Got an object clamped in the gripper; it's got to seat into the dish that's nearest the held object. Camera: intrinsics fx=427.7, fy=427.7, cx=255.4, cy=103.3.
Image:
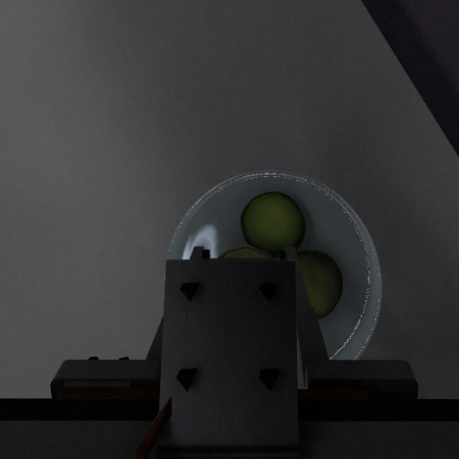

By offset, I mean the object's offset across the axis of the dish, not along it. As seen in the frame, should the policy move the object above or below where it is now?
Below
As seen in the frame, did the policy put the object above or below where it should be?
Above
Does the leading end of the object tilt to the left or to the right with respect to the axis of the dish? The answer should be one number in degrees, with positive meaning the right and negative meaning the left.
-3.7
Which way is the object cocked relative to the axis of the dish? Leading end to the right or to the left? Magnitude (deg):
3.7° left
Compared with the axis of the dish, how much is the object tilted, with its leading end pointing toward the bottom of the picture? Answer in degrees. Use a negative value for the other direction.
0.3
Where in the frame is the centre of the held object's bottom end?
(244, 279)
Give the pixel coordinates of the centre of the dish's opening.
(270, 281)
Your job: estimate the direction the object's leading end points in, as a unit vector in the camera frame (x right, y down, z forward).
[0.00, 0.16, 0.99]
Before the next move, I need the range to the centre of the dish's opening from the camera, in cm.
20.7 cm
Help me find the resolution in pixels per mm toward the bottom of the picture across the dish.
2.4
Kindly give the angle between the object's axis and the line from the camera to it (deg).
13.3
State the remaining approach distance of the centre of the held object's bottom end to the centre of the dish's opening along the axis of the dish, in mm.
Hard to tell from nearly end-on: roughly 0 to 18 mm. A look from the side would help.
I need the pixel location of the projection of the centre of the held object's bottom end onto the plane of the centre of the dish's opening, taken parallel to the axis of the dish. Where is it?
(244, 278)
